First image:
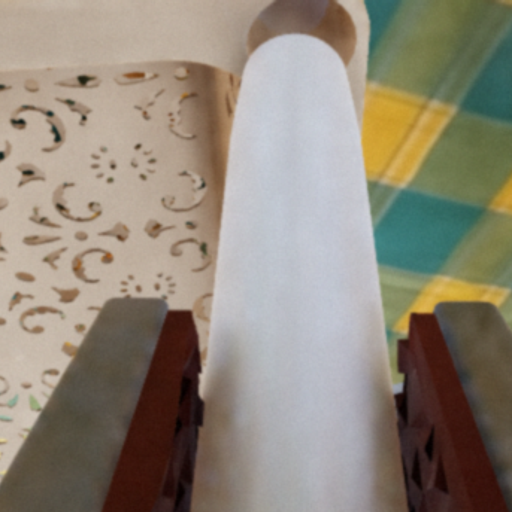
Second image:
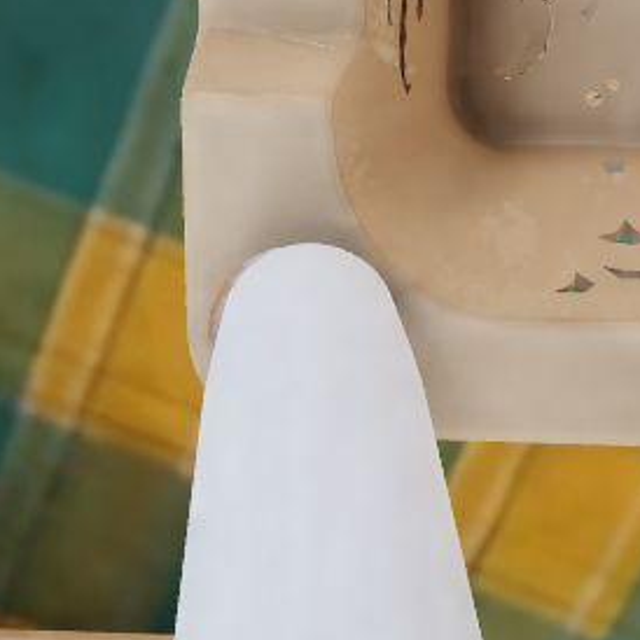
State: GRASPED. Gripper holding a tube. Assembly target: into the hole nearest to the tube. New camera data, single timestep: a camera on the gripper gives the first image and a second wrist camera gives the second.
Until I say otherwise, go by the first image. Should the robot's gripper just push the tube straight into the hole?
Not yet. Tilt the tube's rear end 5 degrees to the right and 9 degrees away from the viewer, pivoting on its leading end. Move the tube 2.1 mm to the right and 1.9 mm toward the viewer. Then guide it straight in.
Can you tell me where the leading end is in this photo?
(294, 82)
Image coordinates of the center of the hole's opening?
(301, 44)
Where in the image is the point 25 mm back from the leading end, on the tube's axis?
(295, 179)
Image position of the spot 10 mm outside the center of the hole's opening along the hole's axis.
(310, 84)
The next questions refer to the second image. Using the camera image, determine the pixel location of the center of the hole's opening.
(296, 335)
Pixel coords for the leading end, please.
(309, 326)
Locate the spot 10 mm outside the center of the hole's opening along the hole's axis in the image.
(285, 362)
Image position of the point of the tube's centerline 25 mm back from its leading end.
(316, 449)
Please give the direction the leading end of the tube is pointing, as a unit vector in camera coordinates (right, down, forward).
[0.00, -0.46, 0.89]
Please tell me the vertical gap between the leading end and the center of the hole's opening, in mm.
6.1 mm
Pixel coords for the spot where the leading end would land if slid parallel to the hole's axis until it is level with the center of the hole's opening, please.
(315, 311)
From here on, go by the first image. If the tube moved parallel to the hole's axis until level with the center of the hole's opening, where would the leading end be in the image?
(290, 57)
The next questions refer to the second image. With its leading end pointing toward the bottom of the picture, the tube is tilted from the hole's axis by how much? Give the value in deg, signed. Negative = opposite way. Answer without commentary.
-8
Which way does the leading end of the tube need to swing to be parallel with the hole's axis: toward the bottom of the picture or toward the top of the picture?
Down
